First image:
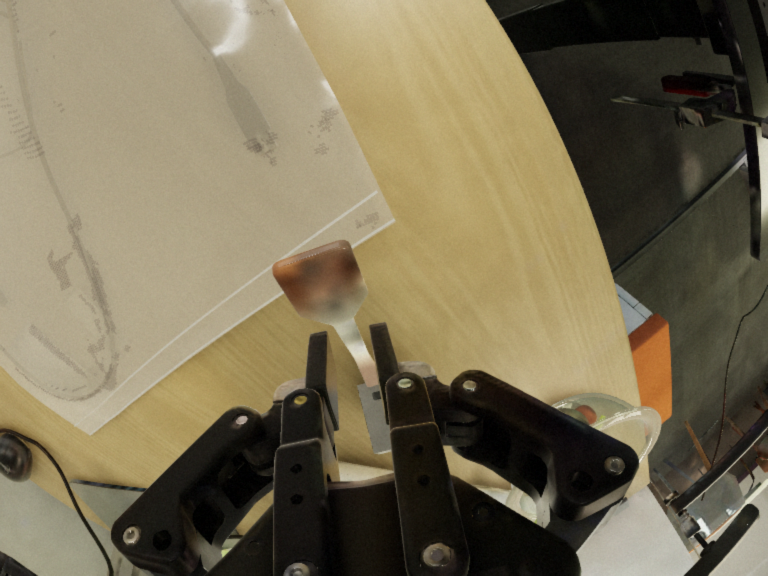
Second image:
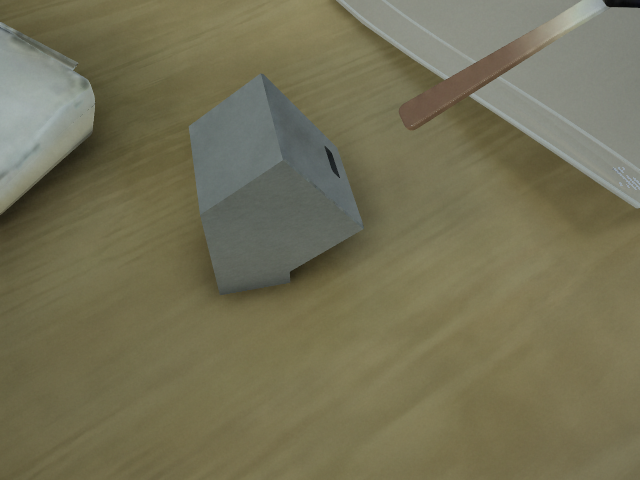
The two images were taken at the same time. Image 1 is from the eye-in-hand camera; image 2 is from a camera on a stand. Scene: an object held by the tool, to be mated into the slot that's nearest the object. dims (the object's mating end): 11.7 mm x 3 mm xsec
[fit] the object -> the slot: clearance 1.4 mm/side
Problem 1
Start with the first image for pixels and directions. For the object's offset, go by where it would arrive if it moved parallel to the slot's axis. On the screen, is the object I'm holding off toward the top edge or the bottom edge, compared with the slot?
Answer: top
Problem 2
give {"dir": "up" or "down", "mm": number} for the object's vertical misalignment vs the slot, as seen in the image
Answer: {"dir": "up", "mm": 1.9}
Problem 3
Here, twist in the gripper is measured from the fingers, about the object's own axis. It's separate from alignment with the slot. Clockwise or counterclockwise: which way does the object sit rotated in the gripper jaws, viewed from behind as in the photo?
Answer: Counterclockwise
